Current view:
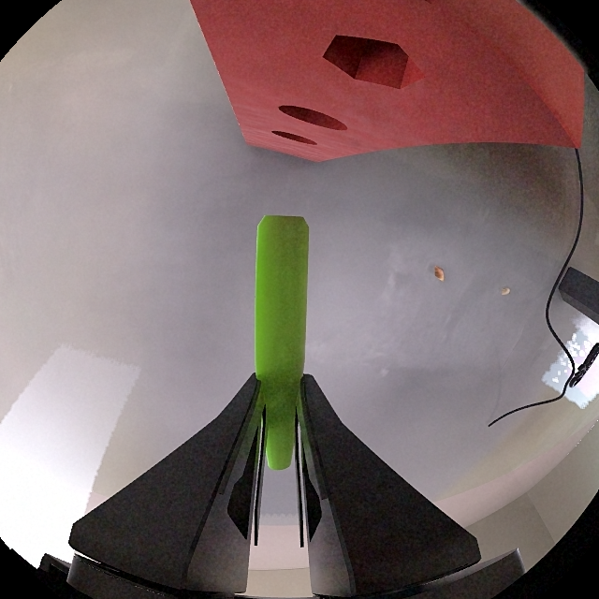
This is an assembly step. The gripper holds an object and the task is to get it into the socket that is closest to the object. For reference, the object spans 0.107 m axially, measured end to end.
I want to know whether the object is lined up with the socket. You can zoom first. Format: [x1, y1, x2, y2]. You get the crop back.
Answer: [150, 10, 500, 360]
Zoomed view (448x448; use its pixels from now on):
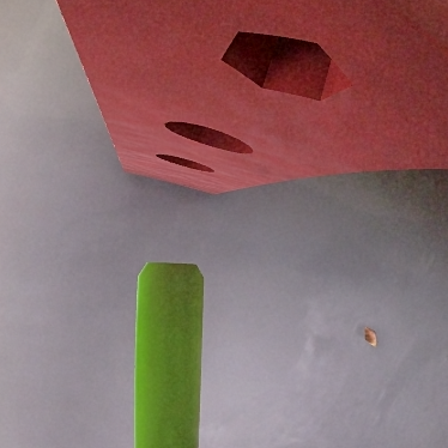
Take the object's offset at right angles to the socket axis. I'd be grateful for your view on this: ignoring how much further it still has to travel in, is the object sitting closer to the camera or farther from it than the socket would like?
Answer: farther
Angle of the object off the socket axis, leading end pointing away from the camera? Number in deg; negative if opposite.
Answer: 8
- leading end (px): [172, 263]
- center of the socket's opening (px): [209, 137]
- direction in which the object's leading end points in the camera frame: [0.04, -0.96, -0.29]
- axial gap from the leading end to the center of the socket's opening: 31 mm
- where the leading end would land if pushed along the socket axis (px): [207, 140]
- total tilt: 15 deg
